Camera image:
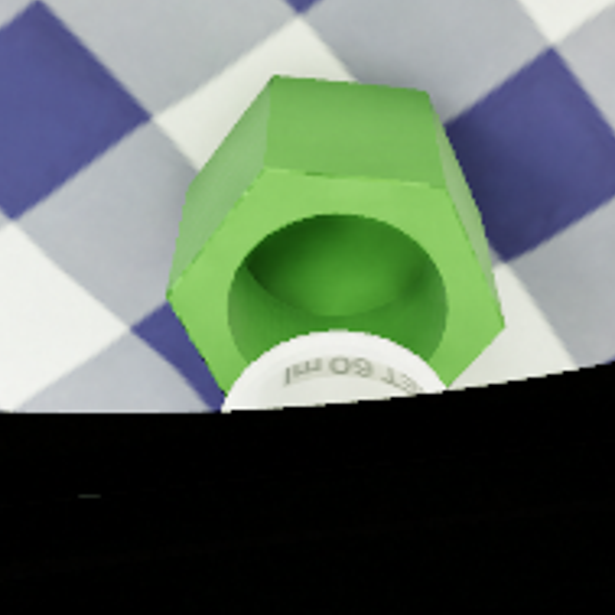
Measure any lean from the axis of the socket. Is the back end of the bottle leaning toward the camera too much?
Yes

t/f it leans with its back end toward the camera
true

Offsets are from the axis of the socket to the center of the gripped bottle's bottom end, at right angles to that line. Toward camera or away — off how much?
4.8 mm away from the camera.

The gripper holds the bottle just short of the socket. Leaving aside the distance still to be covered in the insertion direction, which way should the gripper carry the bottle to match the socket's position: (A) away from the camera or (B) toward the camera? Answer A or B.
B
